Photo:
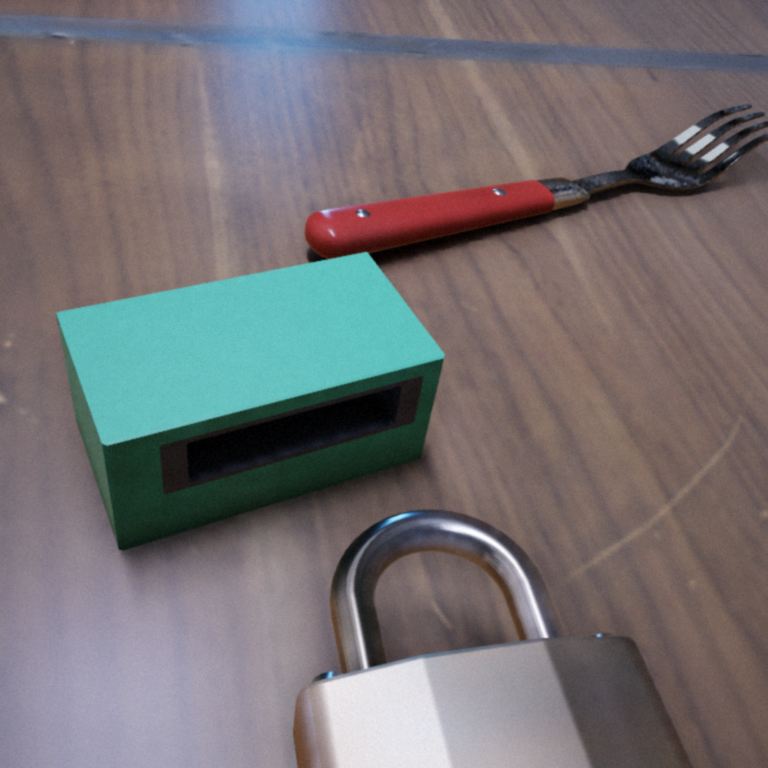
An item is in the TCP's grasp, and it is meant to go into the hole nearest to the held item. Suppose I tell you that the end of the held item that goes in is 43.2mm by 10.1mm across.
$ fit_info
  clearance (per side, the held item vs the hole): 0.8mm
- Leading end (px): (415, 514)
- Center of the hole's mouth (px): (298, 433)
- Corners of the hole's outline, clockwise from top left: (186, 443), (401, 385), (394, 424), (188, 483)
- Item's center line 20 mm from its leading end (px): (444, 613)
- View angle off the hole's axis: 53°
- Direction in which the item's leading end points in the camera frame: [-0.21, -0.69, 0.70]
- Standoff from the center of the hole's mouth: 29.8 mm
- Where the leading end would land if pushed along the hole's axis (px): (344, 400)
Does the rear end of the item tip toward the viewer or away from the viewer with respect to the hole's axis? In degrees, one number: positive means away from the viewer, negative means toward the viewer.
-7
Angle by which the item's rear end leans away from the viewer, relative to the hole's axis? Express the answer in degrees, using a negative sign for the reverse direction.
-7
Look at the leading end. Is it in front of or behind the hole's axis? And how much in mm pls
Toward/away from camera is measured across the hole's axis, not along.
1.7 mm in front
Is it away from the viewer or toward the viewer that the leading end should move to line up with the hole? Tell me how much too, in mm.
1.7 mm away
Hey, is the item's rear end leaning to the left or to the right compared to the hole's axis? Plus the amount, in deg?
13° left
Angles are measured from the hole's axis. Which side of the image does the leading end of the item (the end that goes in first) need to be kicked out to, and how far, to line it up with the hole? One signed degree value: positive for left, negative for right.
13°
